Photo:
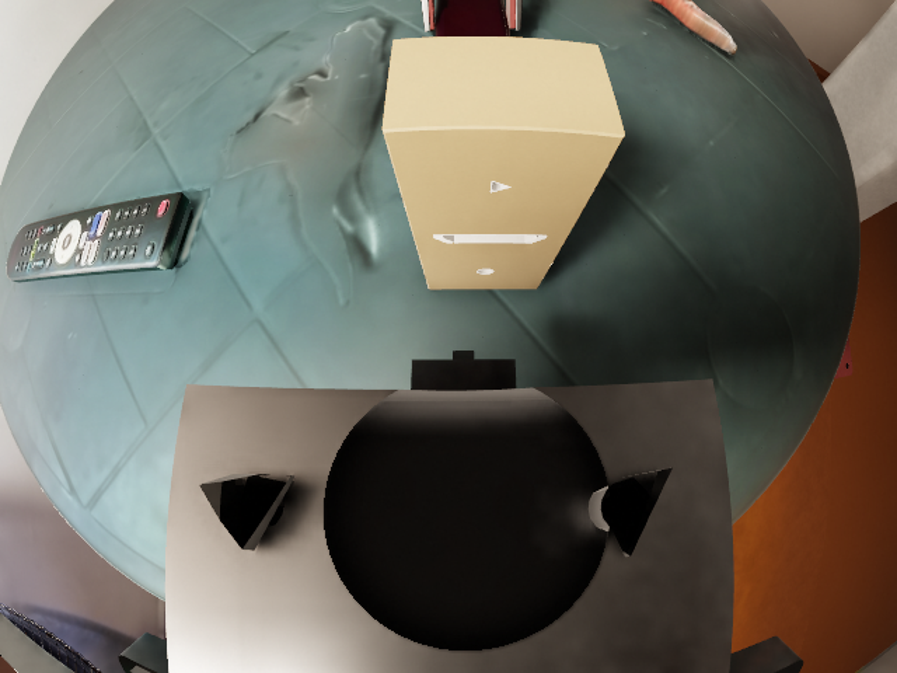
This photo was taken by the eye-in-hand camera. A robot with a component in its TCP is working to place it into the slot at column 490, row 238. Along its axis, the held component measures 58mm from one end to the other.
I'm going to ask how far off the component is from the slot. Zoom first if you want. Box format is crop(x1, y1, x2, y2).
crop(300, 110, 600, 410)
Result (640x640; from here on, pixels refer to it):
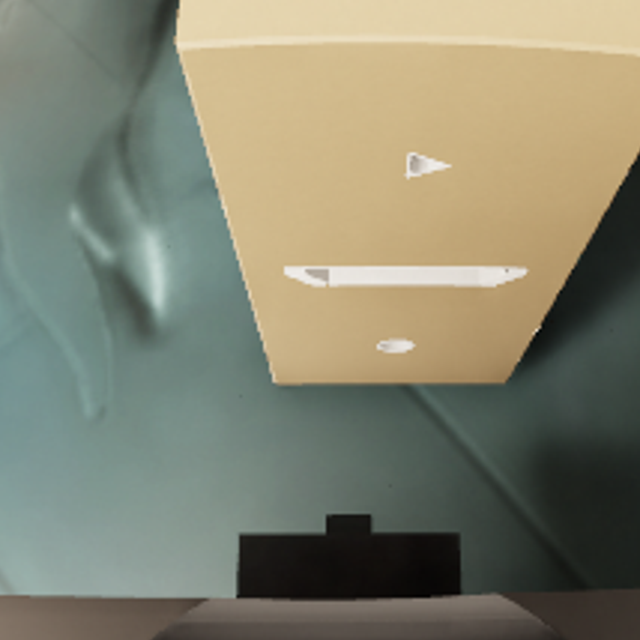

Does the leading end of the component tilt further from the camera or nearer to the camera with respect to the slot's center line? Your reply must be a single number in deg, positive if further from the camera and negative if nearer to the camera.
9.8

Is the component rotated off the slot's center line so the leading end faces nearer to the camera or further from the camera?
Further

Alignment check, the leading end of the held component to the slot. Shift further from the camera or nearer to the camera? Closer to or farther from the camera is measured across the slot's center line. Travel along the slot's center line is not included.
Further

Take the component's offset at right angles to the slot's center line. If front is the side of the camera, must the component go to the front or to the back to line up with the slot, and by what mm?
To the back, 9 mm.

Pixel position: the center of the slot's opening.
(406, 275)

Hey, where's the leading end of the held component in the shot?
(349, 516)

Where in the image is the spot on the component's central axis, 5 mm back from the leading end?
(349, 552)

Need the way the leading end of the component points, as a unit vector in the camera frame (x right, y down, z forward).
[0.01, -0.94, 0.34]

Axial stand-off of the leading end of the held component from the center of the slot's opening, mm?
38 mm

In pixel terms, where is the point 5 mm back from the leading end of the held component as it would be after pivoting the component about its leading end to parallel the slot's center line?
(349, 554)

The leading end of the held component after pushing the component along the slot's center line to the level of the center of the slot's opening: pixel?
(346, 251)
